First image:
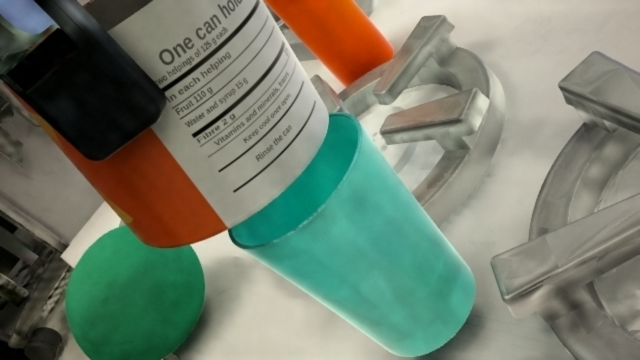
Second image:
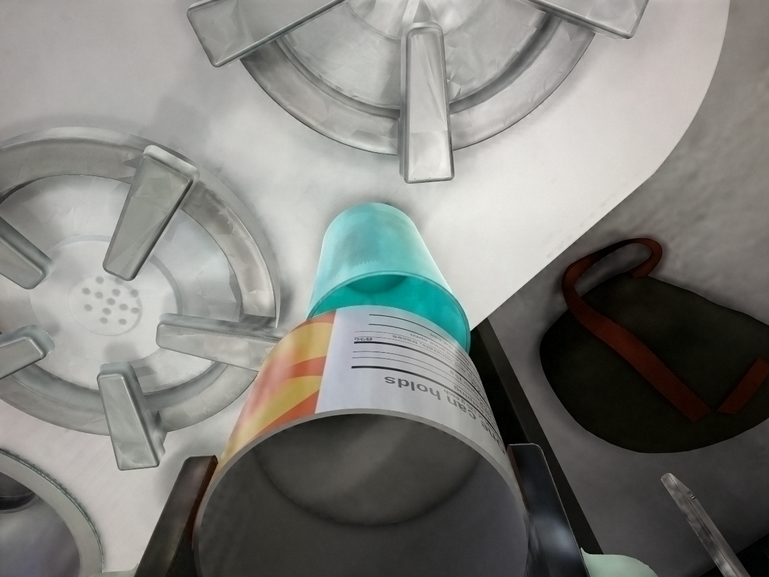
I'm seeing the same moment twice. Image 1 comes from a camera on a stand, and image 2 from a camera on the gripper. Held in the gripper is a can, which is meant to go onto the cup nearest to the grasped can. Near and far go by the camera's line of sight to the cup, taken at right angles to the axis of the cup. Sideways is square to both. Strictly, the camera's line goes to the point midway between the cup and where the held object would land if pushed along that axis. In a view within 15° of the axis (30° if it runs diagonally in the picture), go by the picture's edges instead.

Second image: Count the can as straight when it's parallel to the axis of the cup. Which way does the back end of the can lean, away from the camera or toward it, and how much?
Toward the camera, 11 degrees.
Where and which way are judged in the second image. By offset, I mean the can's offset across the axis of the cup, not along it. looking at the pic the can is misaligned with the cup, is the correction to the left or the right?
to the right
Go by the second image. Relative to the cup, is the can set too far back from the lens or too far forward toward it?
Too far back from the lens, 14.2 mm.
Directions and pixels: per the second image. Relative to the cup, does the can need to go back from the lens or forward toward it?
Forward toward the lens, 14.2 mm.
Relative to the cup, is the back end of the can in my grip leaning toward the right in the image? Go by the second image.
No
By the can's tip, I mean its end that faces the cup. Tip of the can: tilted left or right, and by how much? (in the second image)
Right by 3°
